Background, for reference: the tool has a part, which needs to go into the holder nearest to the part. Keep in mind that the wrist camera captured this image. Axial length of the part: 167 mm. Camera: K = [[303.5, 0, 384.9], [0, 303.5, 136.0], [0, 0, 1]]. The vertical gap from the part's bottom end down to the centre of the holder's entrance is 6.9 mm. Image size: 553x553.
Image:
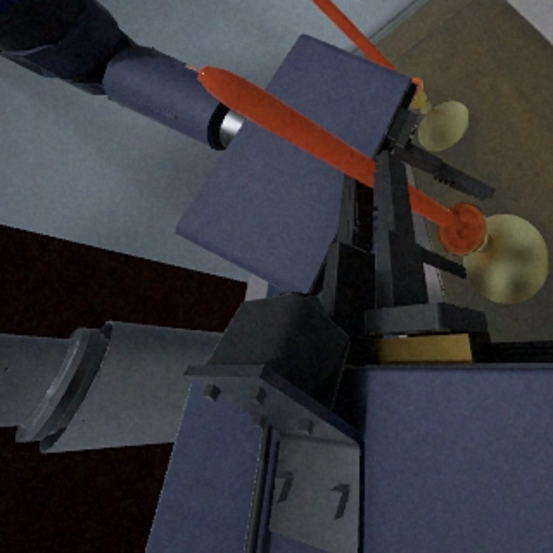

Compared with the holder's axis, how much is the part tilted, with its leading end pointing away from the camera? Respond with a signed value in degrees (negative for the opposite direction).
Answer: 8
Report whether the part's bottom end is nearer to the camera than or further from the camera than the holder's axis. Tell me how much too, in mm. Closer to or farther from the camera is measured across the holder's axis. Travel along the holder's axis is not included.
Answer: 8 mm further
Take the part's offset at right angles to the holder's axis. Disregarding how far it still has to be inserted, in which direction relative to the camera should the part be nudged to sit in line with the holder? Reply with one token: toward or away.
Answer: toward
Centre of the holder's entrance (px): (460, 227)
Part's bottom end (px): (446, 218)
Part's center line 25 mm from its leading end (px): (428, 208)
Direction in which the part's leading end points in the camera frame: [0.56, 0.44, 0.70]
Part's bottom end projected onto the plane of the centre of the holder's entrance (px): (451, 222)
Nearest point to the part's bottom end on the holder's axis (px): (455, 224)
